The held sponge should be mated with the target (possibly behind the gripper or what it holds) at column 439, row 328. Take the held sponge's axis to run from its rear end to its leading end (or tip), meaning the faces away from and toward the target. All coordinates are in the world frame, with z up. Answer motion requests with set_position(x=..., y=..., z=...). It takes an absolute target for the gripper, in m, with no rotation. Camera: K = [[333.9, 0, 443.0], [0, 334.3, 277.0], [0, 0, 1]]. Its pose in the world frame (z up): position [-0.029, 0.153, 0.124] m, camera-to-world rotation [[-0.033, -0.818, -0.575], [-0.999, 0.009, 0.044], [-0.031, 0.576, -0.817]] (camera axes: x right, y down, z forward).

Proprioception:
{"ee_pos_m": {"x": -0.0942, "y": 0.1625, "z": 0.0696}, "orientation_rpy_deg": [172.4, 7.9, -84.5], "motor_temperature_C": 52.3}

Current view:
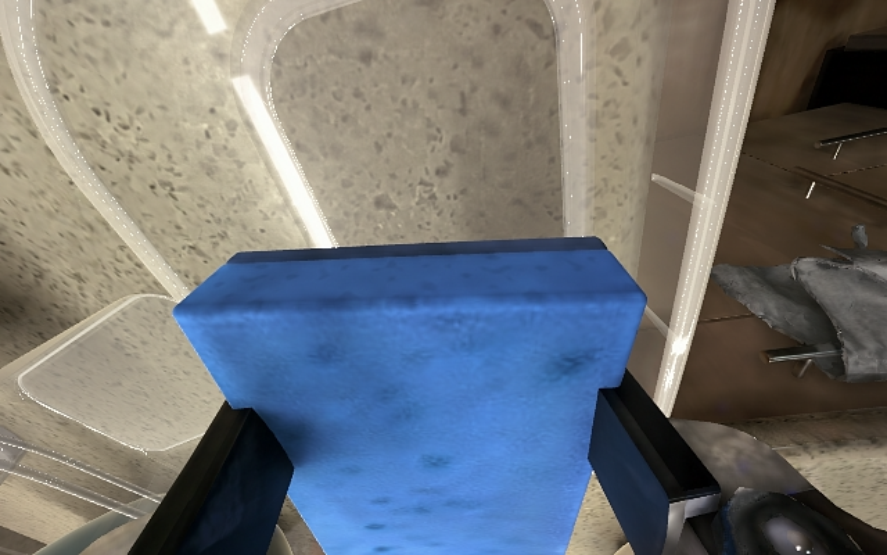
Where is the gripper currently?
{"x": -0.0942, "y": 0.1625, "z": 0.0696}

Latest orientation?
[172.4, 7.9, -84.5]

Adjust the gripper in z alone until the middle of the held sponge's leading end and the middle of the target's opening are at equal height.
set_position(x=-0.0942, y=0.1625, z=0.0602)
